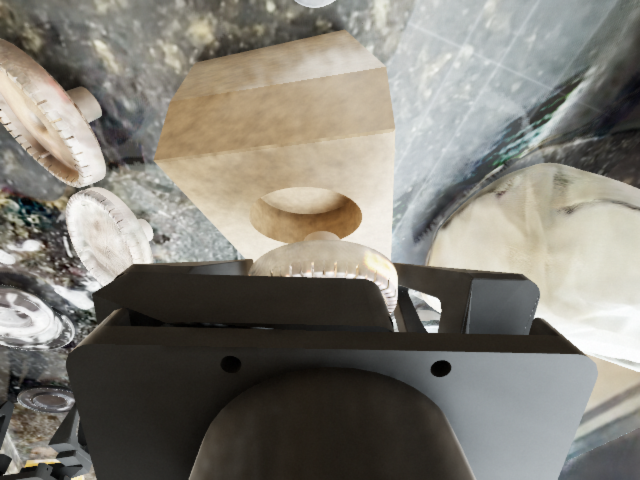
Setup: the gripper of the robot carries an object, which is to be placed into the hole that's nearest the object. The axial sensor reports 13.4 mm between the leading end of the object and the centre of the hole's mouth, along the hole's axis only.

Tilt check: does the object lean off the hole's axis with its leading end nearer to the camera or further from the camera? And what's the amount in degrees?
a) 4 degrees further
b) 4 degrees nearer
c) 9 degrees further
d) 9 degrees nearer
c

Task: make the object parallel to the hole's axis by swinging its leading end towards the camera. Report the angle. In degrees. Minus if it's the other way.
9

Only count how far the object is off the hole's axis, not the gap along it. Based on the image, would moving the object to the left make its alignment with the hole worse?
No
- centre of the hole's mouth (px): (305, 220)
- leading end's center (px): (321, 241)
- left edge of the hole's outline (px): (249, 220)
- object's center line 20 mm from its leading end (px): (322, 275)
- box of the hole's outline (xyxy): [248, 187, 362, 245]
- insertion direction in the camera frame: [-0.01, -0.89, 0.45]
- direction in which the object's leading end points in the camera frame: [-0.01, -0.81, 0.59]
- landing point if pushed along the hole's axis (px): (321, 219)
